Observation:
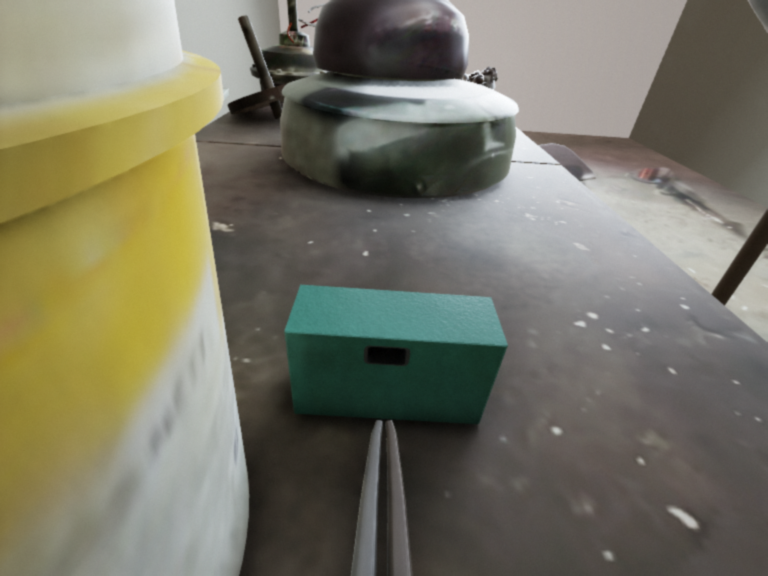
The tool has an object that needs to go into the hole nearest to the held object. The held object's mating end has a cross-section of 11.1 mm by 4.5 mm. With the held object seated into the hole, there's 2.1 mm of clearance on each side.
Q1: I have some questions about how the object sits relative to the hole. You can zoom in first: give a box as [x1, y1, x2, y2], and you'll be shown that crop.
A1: [230, 280, 520, 570]
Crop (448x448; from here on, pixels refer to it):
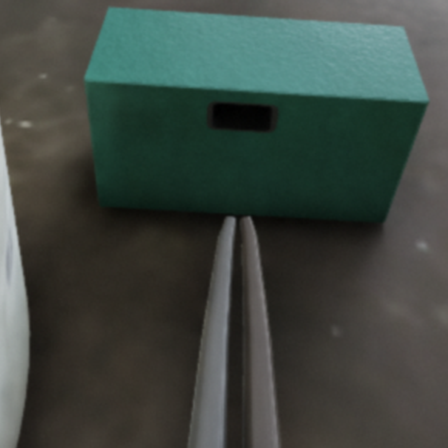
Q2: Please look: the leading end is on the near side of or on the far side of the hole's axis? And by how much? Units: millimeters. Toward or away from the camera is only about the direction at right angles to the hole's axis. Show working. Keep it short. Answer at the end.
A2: Leading end at [238, 219], hole at [242, 117]
Gap along the axis ≈ 25.2 mm
Pushed straight in, it lands at [240, 130]
Its miss has a component of 13.2 px to the far side
Scale that way ≈ 2.82 px/mm
Offset = 13.2 / 2.82 = 4.7 mm
Answer: far side, 4.7 mm
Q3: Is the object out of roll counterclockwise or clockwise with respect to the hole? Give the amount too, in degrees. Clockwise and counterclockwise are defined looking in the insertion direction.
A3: counterclockwise, 3 deg
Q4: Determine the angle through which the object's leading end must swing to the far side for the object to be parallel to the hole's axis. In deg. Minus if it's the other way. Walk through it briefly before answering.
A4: Leading end at [238, 219]
30 mm back along its center line: [236, 373]
If it were straight, that would be at [234, 371]
The difference has a component of 1.4 px to the far side
At about 2.58 px/mm, that's 1.4 / 2.58 = 0.5 mm
Its back end leans asin(0.5 / 30) = 1° that way, so its leading end points to the near side
Answer: 1
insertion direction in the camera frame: [0.02, -0.59, 0.81]
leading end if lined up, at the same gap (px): [240, 205]
